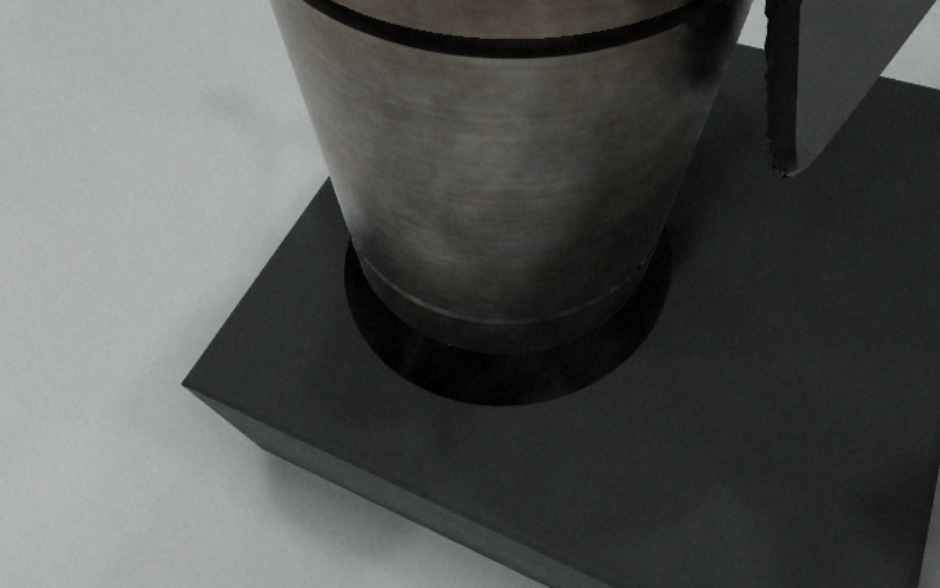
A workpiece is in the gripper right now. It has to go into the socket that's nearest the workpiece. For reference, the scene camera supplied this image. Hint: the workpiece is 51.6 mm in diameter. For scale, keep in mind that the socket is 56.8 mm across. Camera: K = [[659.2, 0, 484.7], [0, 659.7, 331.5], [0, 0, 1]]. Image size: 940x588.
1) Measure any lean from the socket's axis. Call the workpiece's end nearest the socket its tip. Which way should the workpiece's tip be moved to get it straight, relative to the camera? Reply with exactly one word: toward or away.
toward
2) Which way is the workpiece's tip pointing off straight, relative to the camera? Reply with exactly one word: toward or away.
away
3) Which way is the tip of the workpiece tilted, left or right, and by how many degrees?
Left, 4 degrees
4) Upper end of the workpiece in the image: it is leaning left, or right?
right
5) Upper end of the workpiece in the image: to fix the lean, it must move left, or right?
left
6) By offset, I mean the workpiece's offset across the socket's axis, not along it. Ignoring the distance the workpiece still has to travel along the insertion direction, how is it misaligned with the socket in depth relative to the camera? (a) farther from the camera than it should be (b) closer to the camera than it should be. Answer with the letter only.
a
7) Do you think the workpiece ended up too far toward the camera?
No
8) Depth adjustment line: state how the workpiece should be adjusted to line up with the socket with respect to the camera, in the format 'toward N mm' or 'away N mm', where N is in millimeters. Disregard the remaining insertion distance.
toward 4.8 mm
